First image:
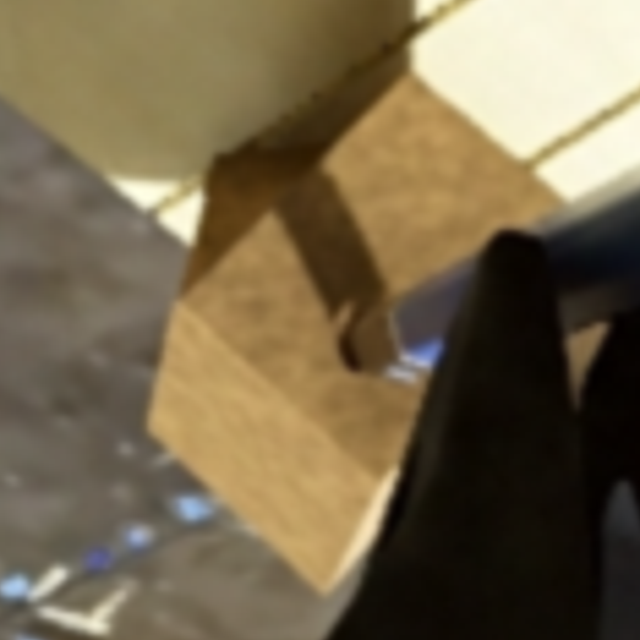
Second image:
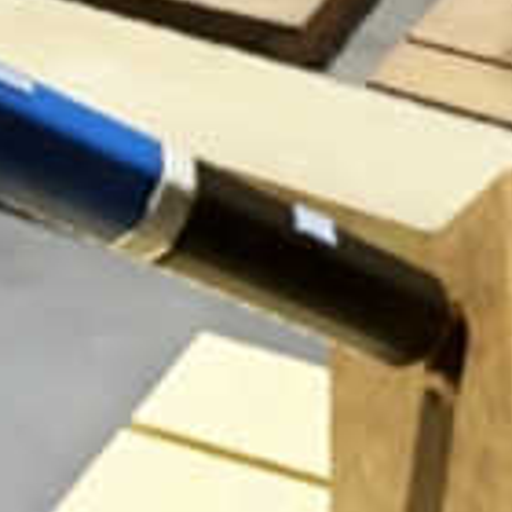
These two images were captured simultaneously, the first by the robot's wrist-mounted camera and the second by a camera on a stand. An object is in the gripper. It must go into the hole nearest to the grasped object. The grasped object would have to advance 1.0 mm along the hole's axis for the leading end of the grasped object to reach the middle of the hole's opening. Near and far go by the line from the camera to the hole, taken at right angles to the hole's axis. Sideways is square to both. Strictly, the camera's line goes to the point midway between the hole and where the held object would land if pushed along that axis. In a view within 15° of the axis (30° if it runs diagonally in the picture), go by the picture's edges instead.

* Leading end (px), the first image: (385, 344)
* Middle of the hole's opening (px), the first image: (371, 335)
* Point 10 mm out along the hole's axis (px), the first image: (388, 298)
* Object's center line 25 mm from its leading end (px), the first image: (432, 324)
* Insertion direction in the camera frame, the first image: [-0.16, 0.58, 0.80]
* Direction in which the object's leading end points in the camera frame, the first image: [-0.17, 0.31, 0.94]
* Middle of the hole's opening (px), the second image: (445, 354)
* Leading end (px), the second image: (433, 330)
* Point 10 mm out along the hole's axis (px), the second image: (323, 341)
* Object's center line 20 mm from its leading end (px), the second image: (208, 227)
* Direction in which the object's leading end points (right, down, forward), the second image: [0.77, 0.35, 0.54]
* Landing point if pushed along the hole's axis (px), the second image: (445, 331)
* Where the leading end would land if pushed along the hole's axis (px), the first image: (383, 348)
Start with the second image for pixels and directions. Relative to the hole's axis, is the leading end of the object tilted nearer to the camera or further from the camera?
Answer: Further
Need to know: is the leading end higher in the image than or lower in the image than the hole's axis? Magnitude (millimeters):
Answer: Higher, 1.8 mm
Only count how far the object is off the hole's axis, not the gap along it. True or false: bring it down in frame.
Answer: True
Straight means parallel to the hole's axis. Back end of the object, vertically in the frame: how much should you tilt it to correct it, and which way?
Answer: 16°, down
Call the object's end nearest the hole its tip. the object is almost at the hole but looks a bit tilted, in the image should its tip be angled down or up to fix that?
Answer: its tip should be angled up.
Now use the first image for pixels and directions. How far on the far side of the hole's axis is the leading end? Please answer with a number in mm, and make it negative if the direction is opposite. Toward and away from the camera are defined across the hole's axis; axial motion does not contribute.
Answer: -0.7
